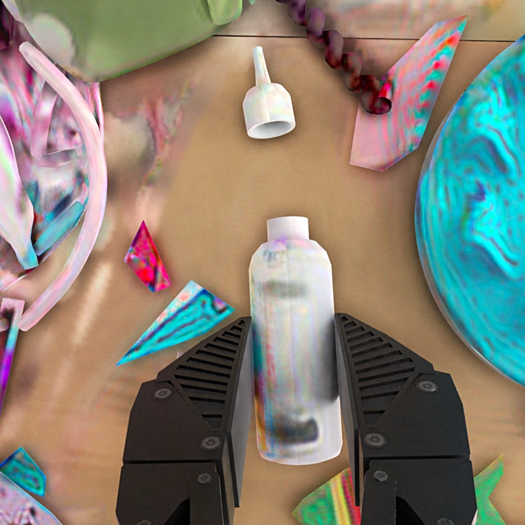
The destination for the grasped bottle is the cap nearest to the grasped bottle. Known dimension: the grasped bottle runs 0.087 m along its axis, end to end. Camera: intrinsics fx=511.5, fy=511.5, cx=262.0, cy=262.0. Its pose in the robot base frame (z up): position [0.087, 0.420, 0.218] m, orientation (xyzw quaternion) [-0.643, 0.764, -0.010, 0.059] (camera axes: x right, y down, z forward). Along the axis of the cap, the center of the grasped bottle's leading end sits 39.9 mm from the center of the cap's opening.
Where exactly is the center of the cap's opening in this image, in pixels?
(271, 129)
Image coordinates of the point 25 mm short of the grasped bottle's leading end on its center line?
(290, 286)
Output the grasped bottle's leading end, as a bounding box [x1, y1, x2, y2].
[267, 216, 307, 223]
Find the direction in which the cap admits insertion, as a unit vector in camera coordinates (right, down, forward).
[-0.17, -0.98, 0.10]
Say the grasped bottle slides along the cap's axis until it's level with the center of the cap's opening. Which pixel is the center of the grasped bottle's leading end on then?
(269, 120)
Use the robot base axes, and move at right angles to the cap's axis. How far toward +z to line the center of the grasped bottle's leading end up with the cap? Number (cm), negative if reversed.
-0.98
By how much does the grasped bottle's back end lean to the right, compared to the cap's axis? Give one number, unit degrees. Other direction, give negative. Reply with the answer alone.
-7
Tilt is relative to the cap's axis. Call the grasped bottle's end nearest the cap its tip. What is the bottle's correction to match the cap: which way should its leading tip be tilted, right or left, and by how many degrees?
Left, 7 degrees
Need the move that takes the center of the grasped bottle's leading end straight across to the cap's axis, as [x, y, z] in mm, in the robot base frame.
[0.0, -0.1, -9.8]
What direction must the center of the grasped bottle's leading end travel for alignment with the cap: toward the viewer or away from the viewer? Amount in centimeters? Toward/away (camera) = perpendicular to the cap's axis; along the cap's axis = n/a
Away, 0.98 cm
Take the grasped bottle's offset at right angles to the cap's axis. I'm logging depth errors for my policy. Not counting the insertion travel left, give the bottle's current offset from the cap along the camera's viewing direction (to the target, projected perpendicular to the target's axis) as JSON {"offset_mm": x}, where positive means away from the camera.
{"offset_mm": -9.8}
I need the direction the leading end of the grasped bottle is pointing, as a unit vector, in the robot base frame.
[0.99, -0.12, 0.00]
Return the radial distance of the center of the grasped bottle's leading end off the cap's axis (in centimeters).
0.98 cm
